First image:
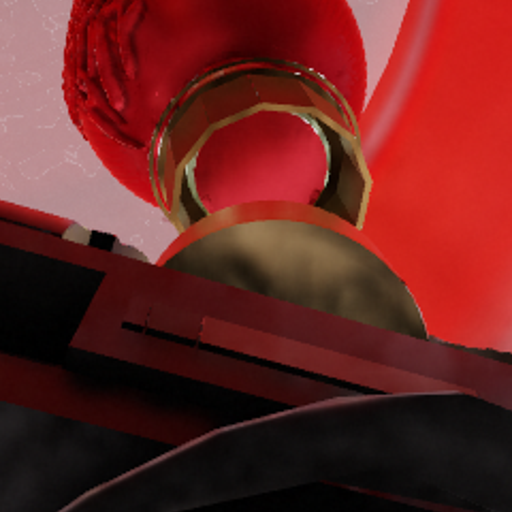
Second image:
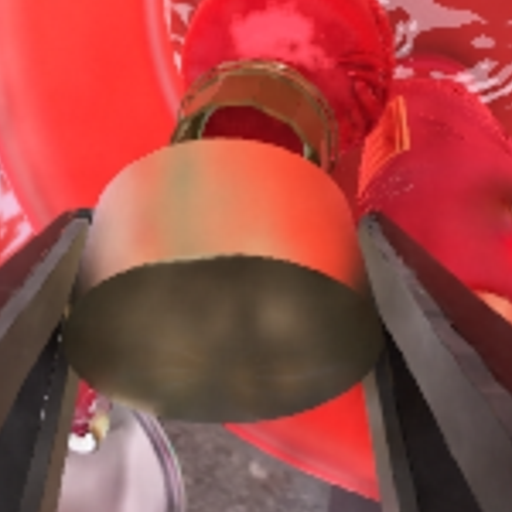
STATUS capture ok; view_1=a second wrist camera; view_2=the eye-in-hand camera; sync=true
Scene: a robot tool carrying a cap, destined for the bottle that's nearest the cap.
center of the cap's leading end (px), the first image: (272, 333)
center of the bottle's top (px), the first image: (272, 199)
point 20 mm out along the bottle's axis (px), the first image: (292, 245)
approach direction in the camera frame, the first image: [-0.23, -0.46, 0.86]
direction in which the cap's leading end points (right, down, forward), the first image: [-0.07, -0.19, 0.98]
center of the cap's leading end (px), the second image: (222, 231)
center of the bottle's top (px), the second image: (241, 174)
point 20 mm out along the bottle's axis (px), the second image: (222, 222)
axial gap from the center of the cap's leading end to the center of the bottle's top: 35.3 mm
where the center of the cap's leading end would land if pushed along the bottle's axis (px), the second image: (257, 141)
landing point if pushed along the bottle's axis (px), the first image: (241, 238)

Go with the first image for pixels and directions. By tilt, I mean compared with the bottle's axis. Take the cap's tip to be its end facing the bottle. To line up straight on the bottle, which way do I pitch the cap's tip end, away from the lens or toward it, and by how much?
Toward the lens, 19°

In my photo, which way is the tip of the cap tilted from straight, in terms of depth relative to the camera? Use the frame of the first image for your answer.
Away from the camera

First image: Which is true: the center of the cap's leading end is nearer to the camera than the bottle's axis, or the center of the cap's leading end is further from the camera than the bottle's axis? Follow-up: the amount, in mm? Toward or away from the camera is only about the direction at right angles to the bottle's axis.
further, 6.1 mm

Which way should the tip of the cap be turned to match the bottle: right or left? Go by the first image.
Left

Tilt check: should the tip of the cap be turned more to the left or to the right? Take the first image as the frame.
left

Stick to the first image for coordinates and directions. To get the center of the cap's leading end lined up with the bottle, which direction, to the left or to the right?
right
